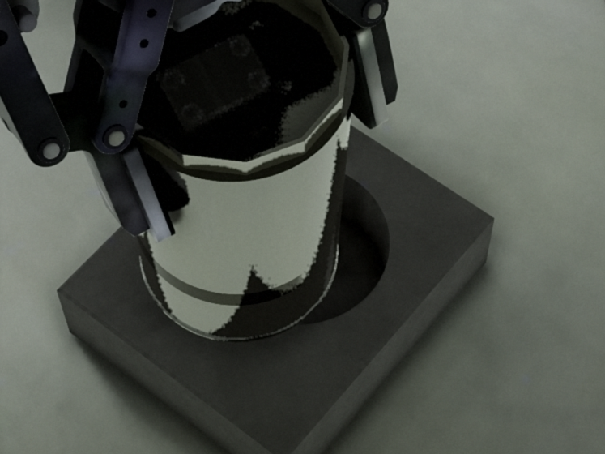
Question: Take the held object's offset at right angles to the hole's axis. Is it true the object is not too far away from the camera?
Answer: Yes
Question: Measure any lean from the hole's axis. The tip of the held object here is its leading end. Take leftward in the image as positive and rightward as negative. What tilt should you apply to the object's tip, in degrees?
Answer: -1.5°
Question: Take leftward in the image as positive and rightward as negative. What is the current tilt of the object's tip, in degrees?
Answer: 1.5°
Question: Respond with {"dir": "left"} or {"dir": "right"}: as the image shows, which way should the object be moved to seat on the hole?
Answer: {"dir": "right"}
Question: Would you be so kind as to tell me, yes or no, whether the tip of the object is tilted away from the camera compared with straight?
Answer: Yes
